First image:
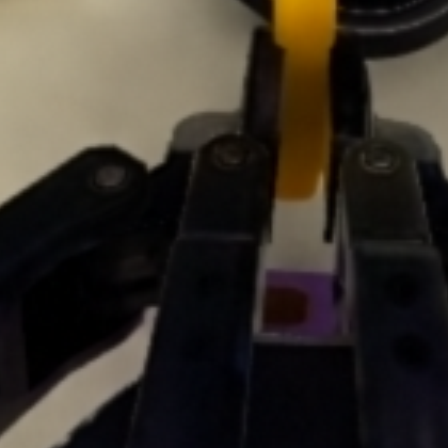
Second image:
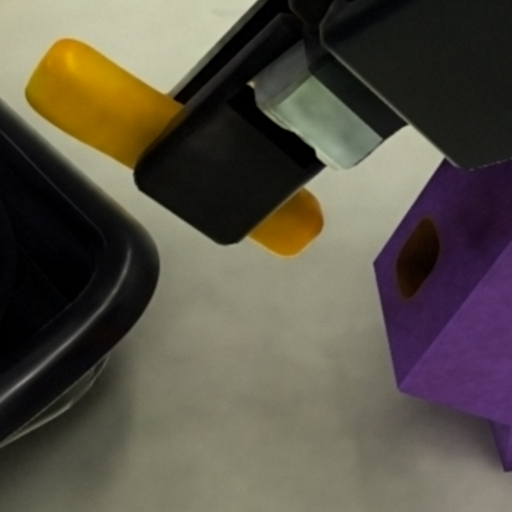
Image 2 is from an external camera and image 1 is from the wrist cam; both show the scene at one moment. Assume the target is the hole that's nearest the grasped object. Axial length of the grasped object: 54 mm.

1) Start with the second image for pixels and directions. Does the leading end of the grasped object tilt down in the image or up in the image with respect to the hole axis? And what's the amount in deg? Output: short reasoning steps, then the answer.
Leading end at x=311, y=233
50 mm back along its center line: x=62, y=79
If it were straight, that would be at x=36, y=128
The difference has a component of 54.8 px up in the image
At about 6.26 px/mm, that's 54.8 / 6.26 = 8.8 mm
Its rear end leans asin(8.8 / 50) = 10° that way, so its leading end points down in the image
Final answer: down, 10°
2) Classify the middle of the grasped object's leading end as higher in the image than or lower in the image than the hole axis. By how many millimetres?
lower, 2.9 mm
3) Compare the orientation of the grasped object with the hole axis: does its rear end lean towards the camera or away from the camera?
towards
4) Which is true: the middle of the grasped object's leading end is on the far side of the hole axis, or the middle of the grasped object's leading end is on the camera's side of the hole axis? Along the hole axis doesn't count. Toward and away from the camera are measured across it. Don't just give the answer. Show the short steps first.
The second image: leading end at x=311, y=233, hole at x=416, y=257
The first image: leading end at x=291, y=190, hole at x=272, y=304
Let g be the gap along the axis, d the offset away from the second image's camera, and s the offset downward in the second image
s ≈ 2.9 mm
In the second image it looks 20.4 mm out along the axis: 0.9 g + 0.44 d = 20.4
In the first image it looks 1.9 mm across the axis (right is positive): 0.84 d - 0.54 s = 1.9
Solving: g = 20.6 mm, d = 4.1 mm
Final answer: far side
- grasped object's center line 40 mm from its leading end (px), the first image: x=305, y=8
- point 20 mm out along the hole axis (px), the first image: x=280, y=202
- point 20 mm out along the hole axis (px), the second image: x=326, y=222
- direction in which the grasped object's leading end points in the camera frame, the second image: [0.73, 0.50, 0.47]
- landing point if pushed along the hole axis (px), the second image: x=403, y=268
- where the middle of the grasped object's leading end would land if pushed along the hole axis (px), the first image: x=282, y=293
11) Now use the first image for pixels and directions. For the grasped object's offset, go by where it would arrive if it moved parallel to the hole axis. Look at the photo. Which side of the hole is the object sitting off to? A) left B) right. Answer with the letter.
B
